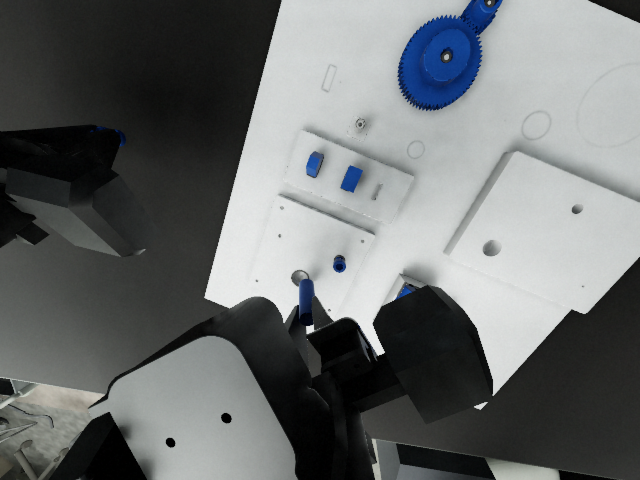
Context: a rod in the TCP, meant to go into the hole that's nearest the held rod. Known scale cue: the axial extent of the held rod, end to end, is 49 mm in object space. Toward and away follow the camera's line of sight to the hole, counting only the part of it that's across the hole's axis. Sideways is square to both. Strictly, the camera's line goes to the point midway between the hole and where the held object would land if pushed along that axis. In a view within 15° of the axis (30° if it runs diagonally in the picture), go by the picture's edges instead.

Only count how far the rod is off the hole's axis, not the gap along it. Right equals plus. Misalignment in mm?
8.6 mm

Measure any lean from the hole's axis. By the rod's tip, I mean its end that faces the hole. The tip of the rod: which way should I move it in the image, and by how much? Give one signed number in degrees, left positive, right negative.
-13.6°

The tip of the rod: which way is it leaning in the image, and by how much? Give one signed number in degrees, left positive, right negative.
13.6°

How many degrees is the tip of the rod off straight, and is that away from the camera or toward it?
5.0°, toward the camera

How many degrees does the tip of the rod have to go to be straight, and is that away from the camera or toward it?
5.0°, away from the camera
